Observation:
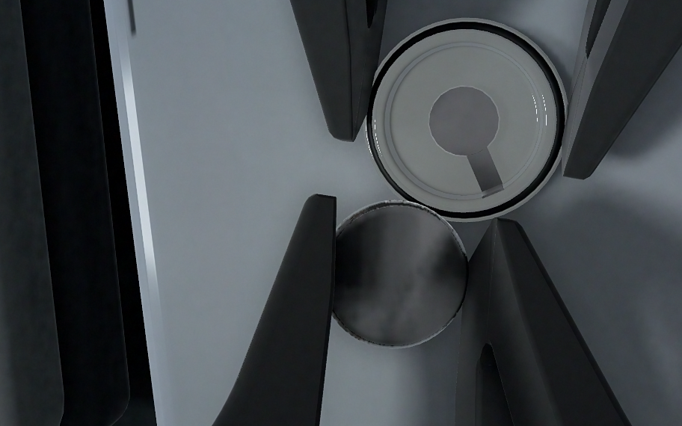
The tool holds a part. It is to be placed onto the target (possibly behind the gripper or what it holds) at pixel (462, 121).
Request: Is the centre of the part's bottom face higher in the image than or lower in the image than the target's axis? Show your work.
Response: Leading end at (392, 271), target at (462, 121)
Gap along the axis ≈ 3.9 mm
Pushed straight on, it lands at (395, 266)
Its miss has a component of 145.5 px down in the image
Scale that way ≈ 7.14 px/mm
Offset = 145.5 / 7.14 = 20.4 mm
=> Lower
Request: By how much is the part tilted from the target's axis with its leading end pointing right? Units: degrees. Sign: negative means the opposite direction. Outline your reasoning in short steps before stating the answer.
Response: Leading end at (392, 271)
10 mm back along its center line: (403, 287)
If it were straight, that would be at (383, 288)
The difference has a component of 19.5 px right
At about 8.02 px/mm, that's 19.5 / 8.02 = 2.4 mm
Its rear end leans asin(2.4 / 10) = 14° that way, so its leading end points left
=> -14
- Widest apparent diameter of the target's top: 187 px
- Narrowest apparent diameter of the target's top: 183 px
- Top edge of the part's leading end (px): (393, 199)
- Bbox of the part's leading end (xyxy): [319, 199, 464, 343]
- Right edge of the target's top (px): (557, 122)
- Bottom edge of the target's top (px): (461, 213)
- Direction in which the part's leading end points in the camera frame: [-0.08, -0.09, 0.99]
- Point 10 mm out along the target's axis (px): (460, 123)
